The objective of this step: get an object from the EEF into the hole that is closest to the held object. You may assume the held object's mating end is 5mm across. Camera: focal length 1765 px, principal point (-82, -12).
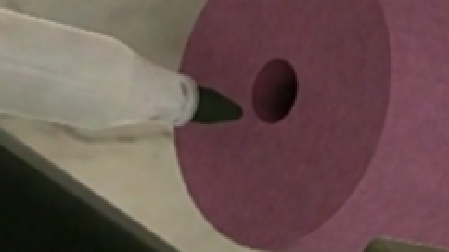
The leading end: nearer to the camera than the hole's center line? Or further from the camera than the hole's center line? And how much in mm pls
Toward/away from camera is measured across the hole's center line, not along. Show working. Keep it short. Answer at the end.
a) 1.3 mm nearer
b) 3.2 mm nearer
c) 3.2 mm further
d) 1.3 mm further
Leading end at (240, 113), hole at (274, 91)
Gap along the axis ≈ 6.2 mm
Pushed straight in, it lands at (291, 124)
Its miss has a component of 23.9 px nearer to the camera
Scale that way ≈ 7.36 px/mm
Offset = 23.9 / 7.36 = 3.2 mm
Final answer: b
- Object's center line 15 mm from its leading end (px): (109, 85)
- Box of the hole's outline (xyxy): [251, 58, 298, 123]
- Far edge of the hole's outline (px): (252, 86)
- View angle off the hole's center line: 48°
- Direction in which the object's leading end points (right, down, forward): [0.84, 0.20, 0.50]
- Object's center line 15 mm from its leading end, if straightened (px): (109, 84)
